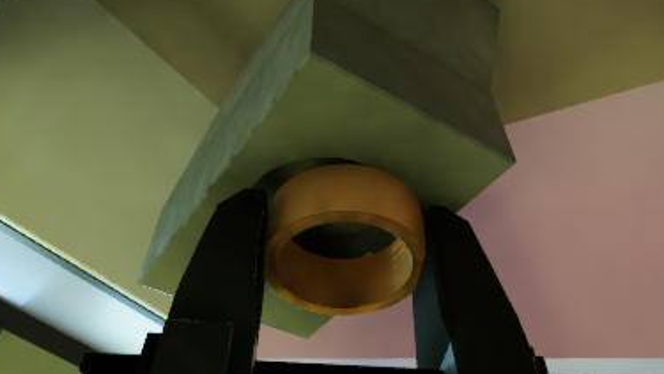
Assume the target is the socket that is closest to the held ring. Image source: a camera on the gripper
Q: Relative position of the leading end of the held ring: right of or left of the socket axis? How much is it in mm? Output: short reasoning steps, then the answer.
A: Leading end at (344, 219), socket at (324, 214)
Gap along the axis ≈ 1.9 mm
Pushed straight in, it lands at (344, 213)
Its miss has a component of 19.4 px right
Scale that way ≈ 3.8 px/mm
Offset = 19.4 / 3.8 = 5.1 mm
So: 5.1 mm right
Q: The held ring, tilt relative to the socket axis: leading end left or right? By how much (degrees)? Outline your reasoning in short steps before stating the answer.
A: Leading end at (344, 219)
10 mm back along its center line: (344, 251)
If it were straight, that would be at (344, 251)
The difference has a component of 0.1 px left
At about 4.07 px/mm, that's 0.1 / 4.07 = 0.0 mm
Its rear end leans asin(0.0 / 10) = 0° that way
So: 0°
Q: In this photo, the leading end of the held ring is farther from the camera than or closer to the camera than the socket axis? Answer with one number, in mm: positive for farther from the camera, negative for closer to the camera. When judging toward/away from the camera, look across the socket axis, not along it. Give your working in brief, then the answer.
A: Leading end at (344, 219), socket at (324, 214)
Gap along the axis ≈ 1.9 mm
Pushed straight in, it lands at (344, 213)
Its miss has a component of 0.5 px closer to the camera
Scale that way ≈ 2.5 px/mm
Offset = 0.5 / 2.5 = 0.2 mm
So: -0.2
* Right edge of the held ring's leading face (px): (420, 219)
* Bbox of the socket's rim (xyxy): [244, 157, 403, 261]
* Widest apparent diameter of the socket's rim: 159 px
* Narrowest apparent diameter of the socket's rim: 104 px
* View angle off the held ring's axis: 49°
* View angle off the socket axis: 50°
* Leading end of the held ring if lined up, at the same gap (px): (324, 219)
